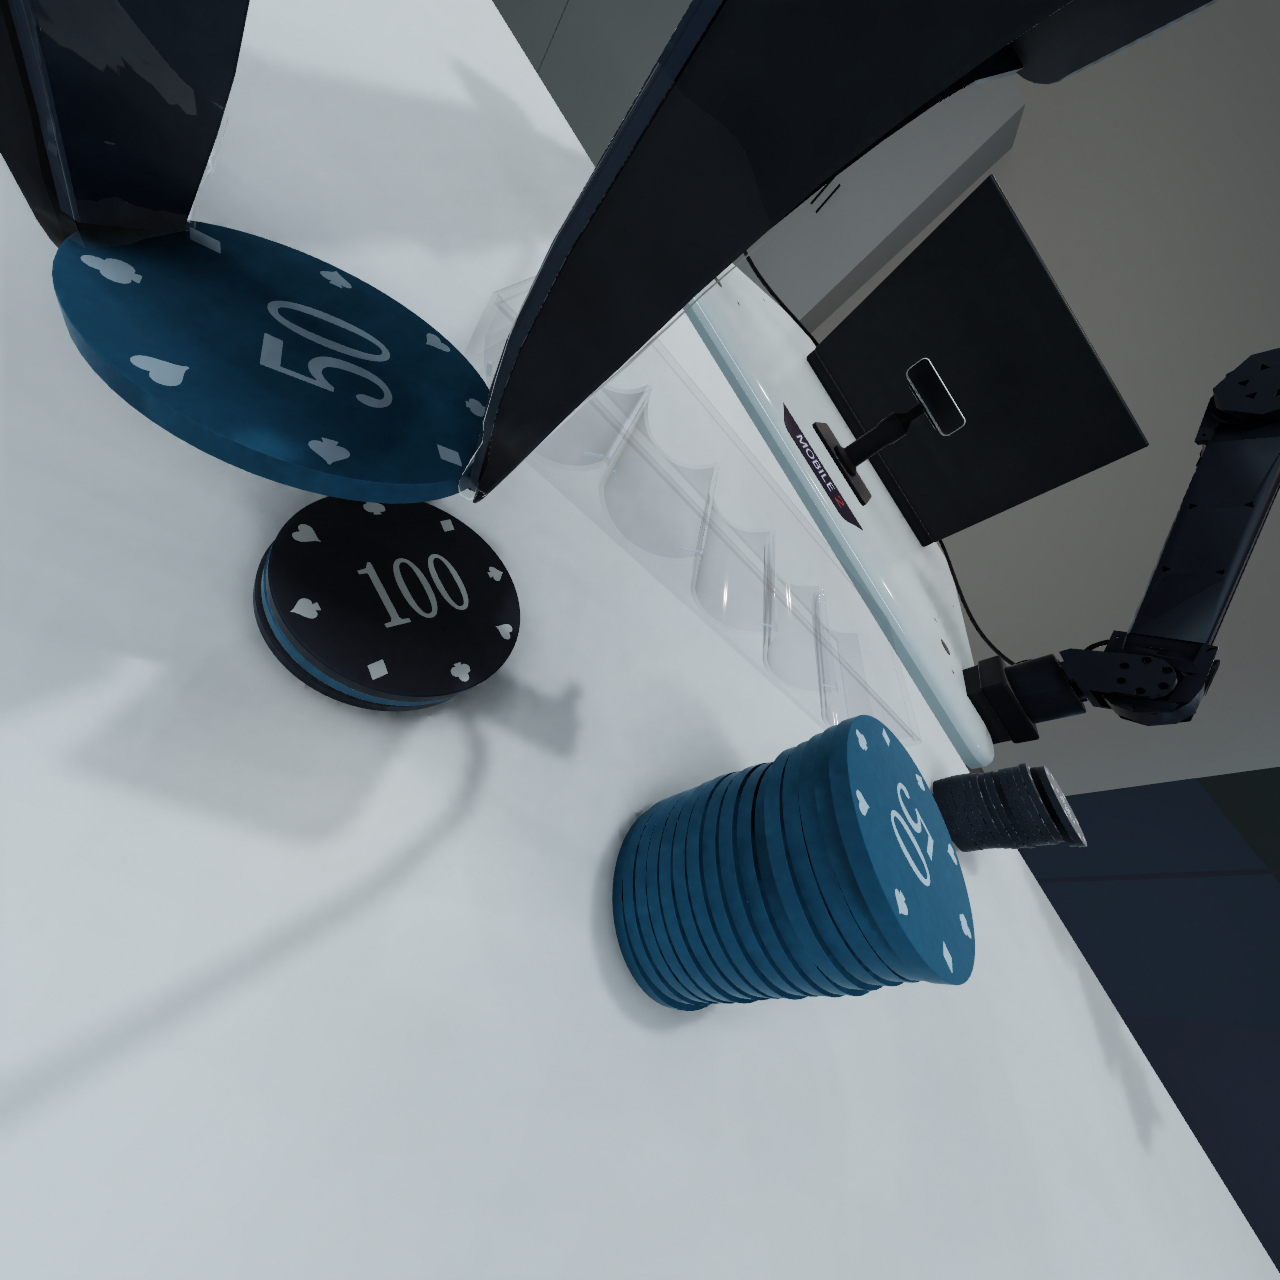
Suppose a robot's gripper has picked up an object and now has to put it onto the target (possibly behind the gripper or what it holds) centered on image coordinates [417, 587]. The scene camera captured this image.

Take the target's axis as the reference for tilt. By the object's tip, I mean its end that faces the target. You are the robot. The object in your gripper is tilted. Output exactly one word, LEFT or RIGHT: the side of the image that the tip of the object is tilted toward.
RIGHT
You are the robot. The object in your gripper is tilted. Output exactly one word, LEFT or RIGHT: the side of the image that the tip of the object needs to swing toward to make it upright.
LEFT
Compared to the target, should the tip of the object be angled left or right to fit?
Left.
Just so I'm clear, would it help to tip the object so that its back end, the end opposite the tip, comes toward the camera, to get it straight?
Yes
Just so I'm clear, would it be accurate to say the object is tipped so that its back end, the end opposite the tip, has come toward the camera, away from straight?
No
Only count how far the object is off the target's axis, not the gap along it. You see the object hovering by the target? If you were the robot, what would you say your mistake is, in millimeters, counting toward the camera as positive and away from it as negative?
-6.3 mm
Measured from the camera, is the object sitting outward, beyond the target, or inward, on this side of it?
Outward
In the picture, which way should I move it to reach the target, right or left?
right
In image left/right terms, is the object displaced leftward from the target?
Yes
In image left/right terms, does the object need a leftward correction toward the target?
No
